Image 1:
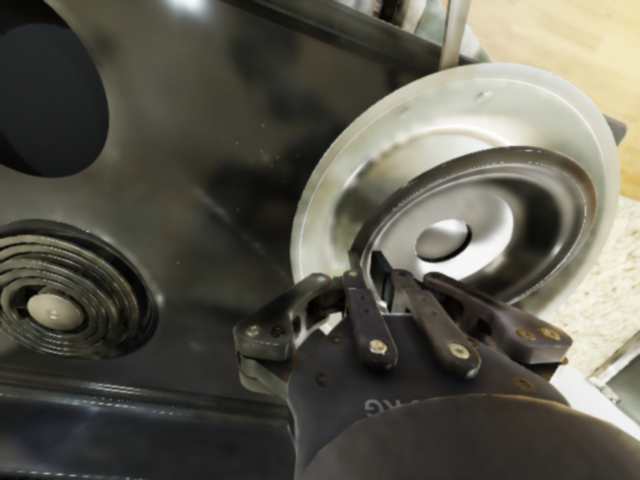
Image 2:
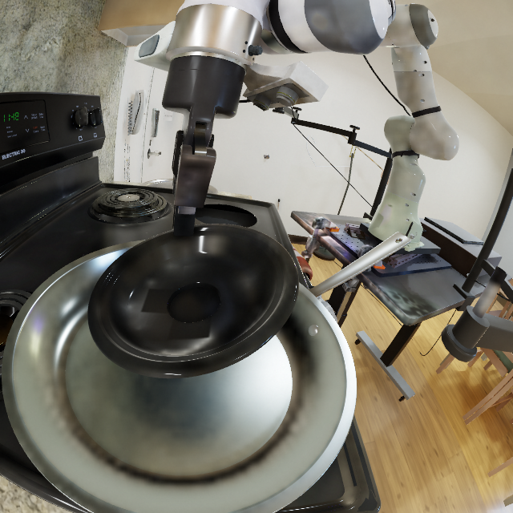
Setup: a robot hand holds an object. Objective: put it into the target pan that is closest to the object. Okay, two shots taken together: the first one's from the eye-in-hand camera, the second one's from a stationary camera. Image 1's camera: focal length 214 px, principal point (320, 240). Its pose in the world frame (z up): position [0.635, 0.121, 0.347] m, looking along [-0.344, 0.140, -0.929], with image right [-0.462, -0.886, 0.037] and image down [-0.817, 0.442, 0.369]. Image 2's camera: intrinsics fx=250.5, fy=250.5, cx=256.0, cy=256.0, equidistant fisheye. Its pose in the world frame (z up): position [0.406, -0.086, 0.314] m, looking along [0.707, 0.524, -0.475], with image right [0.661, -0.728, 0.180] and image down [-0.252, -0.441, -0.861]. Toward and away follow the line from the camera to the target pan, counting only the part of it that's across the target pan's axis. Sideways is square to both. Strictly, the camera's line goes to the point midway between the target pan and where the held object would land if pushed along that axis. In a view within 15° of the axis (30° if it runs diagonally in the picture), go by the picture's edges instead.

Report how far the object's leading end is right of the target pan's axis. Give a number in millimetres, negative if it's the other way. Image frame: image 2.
12.9

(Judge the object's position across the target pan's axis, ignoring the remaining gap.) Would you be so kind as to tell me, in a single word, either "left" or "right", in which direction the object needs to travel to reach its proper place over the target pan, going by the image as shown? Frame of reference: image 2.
left
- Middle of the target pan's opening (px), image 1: (449, 250)

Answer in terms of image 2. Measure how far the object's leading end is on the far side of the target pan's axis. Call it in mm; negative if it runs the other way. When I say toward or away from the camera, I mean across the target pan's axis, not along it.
20.4

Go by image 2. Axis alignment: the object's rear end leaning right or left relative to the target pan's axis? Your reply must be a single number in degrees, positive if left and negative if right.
15
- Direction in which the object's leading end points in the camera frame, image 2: [0.06, 0.83, 0.56]
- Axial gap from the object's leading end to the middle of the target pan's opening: 8.5 mm
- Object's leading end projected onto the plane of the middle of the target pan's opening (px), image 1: (435, 236)
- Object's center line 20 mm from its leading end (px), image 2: (189, 288)
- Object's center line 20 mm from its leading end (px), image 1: (451, 253)
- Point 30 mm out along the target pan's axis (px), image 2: (179, 300)
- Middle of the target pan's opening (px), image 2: (179, 327)
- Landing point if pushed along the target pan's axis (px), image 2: (194, 311)

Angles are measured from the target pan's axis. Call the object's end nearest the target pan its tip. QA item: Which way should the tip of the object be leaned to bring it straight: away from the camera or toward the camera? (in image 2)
The tip should be leaned 2° toward the camera.
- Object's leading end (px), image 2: (194, 304)
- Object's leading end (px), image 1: (440, 239)
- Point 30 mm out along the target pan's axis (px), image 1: (470, 264)
